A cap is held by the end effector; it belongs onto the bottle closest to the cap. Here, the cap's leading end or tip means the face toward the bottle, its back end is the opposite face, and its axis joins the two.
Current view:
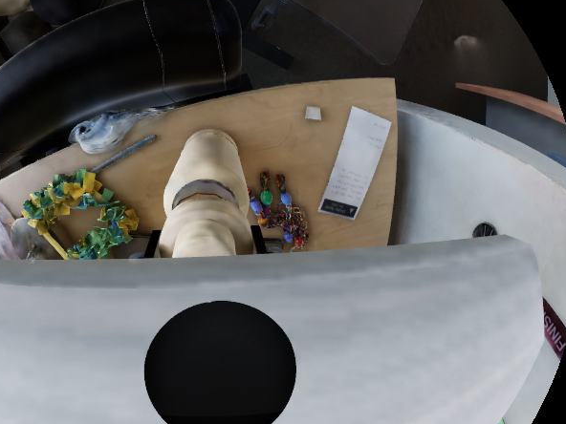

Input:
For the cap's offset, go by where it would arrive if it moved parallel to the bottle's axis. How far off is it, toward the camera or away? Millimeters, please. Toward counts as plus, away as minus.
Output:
+7.1 mm

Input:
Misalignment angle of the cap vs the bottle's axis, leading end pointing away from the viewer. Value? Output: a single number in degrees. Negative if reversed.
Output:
1
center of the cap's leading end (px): [207, 236]
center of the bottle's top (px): [204, 224]
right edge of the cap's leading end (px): [250, 239]
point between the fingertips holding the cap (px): [206, 233]
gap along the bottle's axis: 0.0300 m
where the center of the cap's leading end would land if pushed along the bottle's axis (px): [208, 217]
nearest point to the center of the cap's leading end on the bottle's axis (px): [202, 243]
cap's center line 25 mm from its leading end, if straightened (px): [205, 255]
